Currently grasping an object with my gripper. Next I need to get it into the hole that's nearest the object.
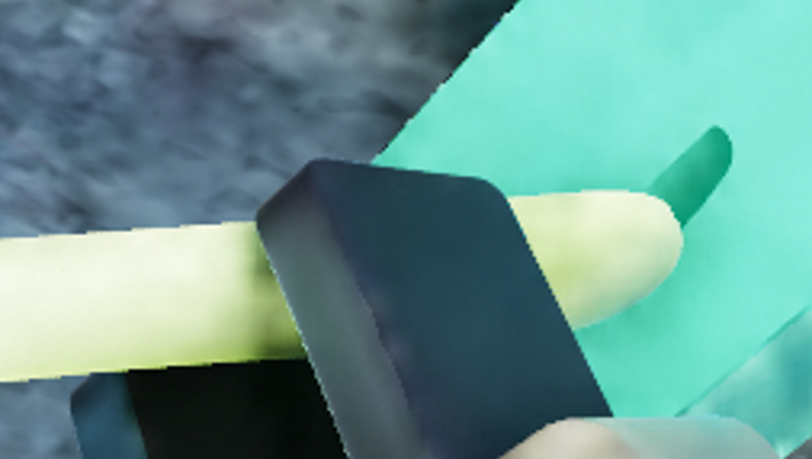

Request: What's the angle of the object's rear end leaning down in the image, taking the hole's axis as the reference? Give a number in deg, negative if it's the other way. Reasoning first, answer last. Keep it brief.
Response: Leading end at (649, 267)
50 mm back along its center line: (270, 304)
If it were straight, that would be at (243, 289)
The difference has a component of 15.2 px down in the image
At about 12.93 px/mm, that's 15.2 / 12.93 = 1.2 mm
Its rear end leans asin(1.2 / 50) = 1° that way, so its leading end points up in the image
=> 1
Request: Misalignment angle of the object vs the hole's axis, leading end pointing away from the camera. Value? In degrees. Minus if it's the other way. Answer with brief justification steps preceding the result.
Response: If it were straight, the object would be seen about 40° from end-on
It's seen about 36° from end-on
Its rear end leans 40 - 36 = 4° toward the camera, so its leading end points away from the camera
=> 4
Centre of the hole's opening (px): (662, 209)
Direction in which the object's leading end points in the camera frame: [0.60, 0.08, 0.79]
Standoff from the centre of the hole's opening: 2.9 mm
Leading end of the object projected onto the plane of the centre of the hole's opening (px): (667, 266)
